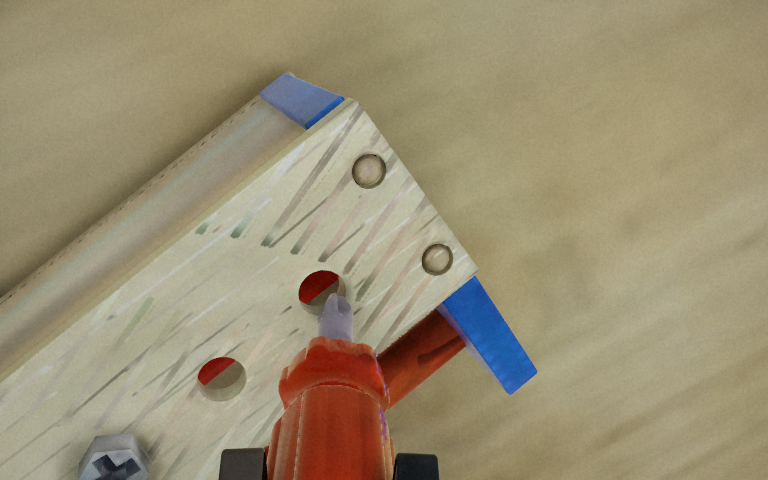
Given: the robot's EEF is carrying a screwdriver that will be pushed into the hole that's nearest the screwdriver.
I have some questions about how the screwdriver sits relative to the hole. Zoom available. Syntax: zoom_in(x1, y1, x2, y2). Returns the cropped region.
zoom_in(270, 230, 390, 350)
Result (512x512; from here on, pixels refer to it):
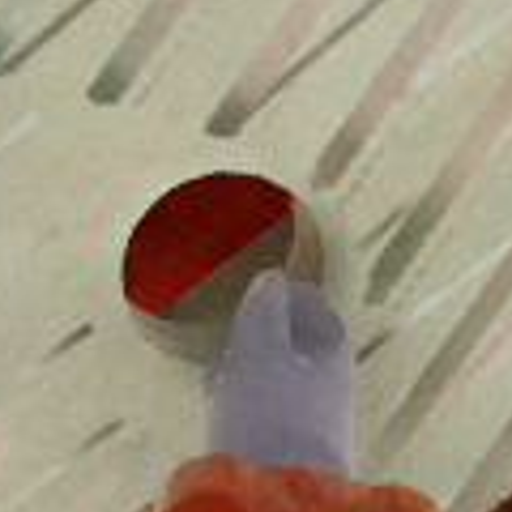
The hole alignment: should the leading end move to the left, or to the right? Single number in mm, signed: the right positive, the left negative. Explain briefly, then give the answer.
Leading end at (280, 299), hole at (223, 269)
Gap along the axis ≈ 8.7 mm
Pushed straight in, it lands at (252, 260)
Its miss has a component of 30.0 px to the right
Scale that way ≈ 13.54 px/mm
Offset = 30.0 / 13.54 = 2.2 mm
Answer: -2.2
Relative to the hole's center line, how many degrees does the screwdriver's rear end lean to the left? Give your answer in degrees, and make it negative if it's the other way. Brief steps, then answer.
Leading end at (280, 299)
30 mm back along its center line: (278, 470)
If it were straight, that would be at (390, 455)
The difference has a component of 109.1 px to the left
At about 15.67 px/mm, that's 109.1 / 15.67 = 7.0 mm
Its rear end leans asin(7.0 / 30) = 13° that way, so its leading end points to the right
Answer: 13
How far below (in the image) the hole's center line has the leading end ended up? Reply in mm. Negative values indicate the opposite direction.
-0.5
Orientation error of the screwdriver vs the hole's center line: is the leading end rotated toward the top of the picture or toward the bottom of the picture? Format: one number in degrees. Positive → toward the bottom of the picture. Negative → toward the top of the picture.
-1
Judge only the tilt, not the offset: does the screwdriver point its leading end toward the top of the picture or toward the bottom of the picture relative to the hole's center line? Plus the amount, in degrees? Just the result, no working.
1° up
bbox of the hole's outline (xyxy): [123, 173, 321, 365]
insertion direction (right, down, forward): [-0.28, -0.26, 0.92]
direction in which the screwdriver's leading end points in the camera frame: [-0.05, -0.28, 0.96]
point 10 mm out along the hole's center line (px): (253, 315)
